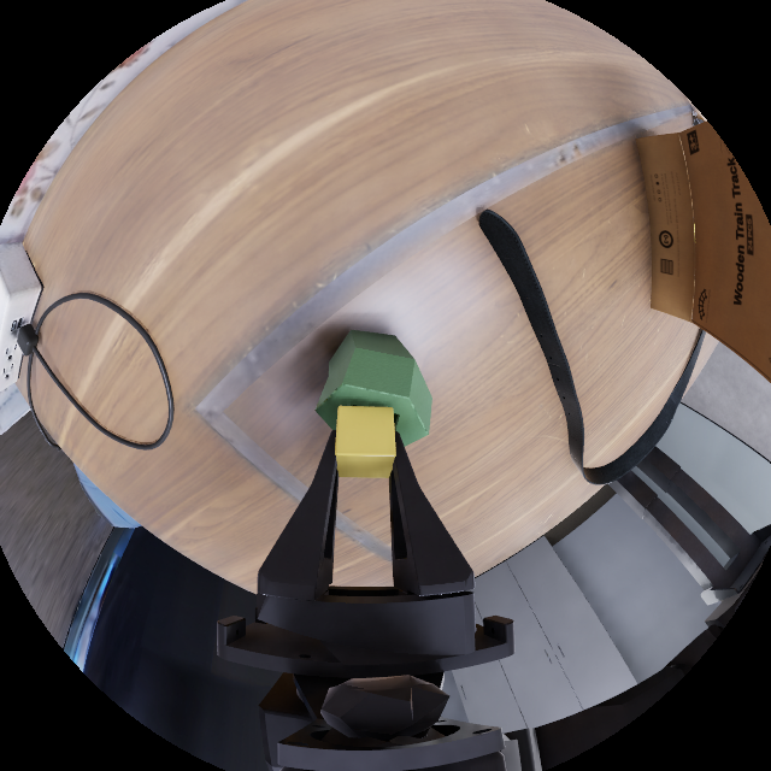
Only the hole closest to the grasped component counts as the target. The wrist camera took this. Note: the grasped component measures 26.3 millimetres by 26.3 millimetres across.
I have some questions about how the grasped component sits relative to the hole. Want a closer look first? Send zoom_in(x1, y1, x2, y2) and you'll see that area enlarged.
zoom_in(310, 370, 440, 500)
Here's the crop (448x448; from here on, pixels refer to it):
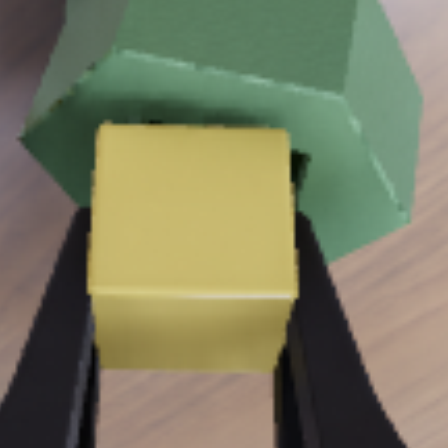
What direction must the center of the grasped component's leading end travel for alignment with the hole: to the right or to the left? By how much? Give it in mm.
3.5 mm right
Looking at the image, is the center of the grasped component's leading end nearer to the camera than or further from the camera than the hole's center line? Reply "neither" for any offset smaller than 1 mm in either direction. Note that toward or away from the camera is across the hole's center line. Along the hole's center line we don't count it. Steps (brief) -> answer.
Leading end at [190, 175], hole at [211, 185]
Gap along the axis ≈ 3.8 mm
Pushed straight in, it lands at [195, 154]
Its miss has a component of 25.7 px nearer to the camera
Scale that way ≈ 3.57 px/mm
Offset = 25.7 / 3.57 = 7.2 mm
=> Nearer
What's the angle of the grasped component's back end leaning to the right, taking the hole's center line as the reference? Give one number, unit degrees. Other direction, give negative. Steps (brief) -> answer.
Leading end at [190, 175]
20 mm back along its center line: [190, 296]
If it were straight, that would be at [159, 292]
The difference has a component of 30.4 px to the right
At about 7.27 px/mm, that's 30.4 / 7.27 = 4.2 mm
Its back end leans asin(4.2 / 20) = 12° that way, so its leading end points to the left
=> 12
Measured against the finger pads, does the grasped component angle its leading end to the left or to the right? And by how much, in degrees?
0°
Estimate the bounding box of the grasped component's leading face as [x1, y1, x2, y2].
[98, 120, 288, 221]
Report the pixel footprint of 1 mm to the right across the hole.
6.4
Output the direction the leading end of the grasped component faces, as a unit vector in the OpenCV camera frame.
[-0.04, -0.77, 0.64]
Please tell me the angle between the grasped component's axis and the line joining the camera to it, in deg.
57
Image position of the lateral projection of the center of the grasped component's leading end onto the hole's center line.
[206, 205]
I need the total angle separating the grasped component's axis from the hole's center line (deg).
12
